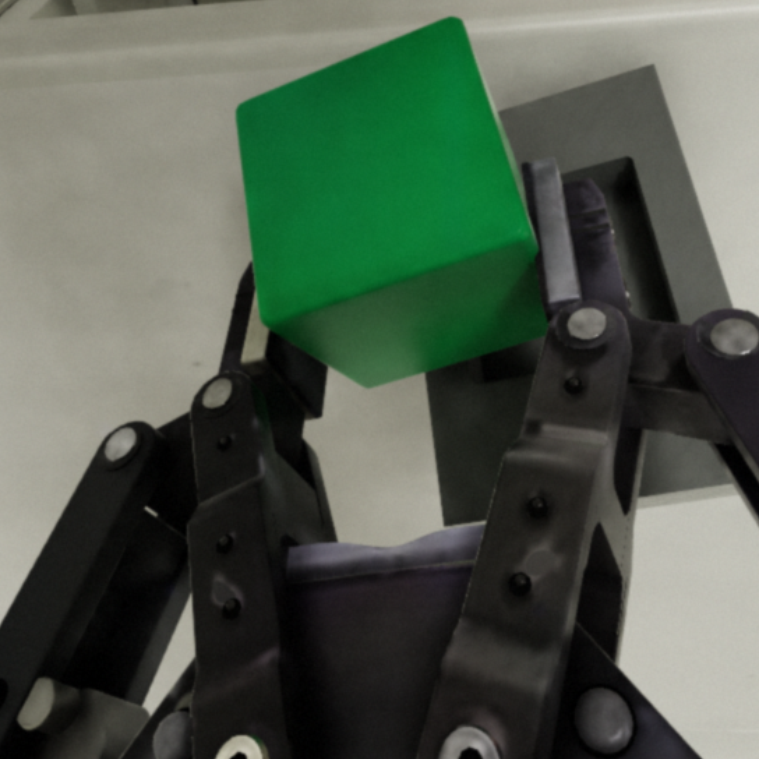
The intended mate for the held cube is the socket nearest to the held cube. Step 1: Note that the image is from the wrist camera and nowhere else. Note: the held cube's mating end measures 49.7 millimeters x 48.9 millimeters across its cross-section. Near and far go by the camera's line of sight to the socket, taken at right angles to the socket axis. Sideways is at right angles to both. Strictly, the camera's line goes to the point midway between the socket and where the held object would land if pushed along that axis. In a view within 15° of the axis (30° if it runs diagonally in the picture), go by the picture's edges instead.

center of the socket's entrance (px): (553, 267)
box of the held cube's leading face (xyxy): [331, 146, 571, 393]
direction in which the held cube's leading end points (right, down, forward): [0.33, 0.38, 0.87]
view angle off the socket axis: 24.1°
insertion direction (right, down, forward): [0.35, 0.37, 0.86]
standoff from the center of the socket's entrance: 0.0172 m
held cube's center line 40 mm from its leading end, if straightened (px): (377, 186)
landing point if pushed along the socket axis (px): (460, 290)
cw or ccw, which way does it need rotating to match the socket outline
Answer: cw
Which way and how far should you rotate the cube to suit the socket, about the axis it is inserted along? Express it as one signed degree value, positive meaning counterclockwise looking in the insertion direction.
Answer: -5.5°
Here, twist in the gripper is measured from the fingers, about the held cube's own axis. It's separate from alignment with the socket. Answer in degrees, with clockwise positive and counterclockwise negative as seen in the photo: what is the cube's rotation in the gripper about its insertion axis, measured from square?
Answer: -6.8°
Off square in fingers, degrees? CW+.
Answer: -6.8°
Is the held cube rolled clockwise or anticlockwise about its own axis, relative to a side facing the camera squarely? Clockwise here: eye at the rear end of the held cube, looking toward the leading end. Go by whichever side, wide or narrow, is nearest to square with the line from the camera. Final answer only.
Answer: clockwise
